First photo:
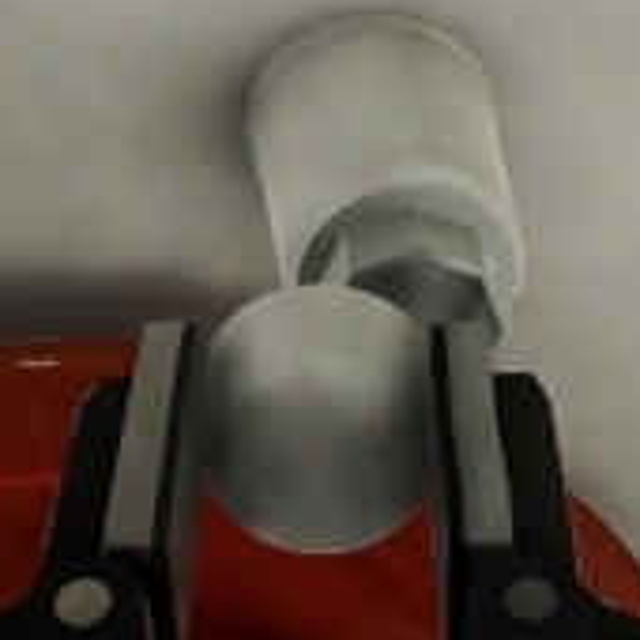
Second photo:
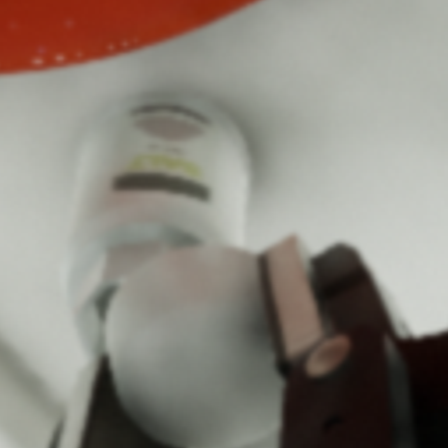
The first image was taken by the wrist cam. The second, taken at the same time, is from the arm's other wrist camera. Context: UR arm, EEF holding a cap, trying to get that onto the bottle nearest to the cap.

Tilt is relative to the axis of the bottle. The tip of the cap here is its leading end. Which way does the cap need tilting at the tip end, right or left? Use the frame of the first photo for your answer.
Left

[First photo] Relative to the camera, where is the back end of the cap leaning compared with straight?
Toward the camera

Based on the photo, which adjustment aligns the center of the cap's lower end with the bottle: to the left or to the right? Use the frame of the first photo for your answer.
Right

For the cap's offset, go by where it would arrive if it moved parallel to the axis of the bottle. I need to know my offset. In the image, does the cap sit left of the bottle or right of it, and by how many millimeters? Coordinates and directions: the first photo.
Left of it, 14.1 mm
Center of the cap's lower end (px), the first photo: (321, 394)
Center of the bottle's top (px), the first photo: (418, 331)
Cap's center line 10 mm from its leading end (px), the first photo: (319, 440)
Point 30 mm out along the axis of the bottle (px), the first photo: (451, 476)
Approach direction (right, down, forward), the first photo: [-0.05, -0.40, 0.92]
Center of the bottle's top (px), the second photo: (145, 332)
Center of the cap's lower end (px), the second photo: (204, 329)
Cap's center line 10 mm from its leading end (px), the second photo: (211, 368)
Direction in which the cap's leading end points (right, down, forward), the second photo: [-0.15, -0.38, 0.91]
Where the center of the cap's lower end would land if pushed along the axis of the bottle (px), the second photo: (204, 291)
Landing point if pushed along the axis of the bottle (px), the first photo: (316, 345)
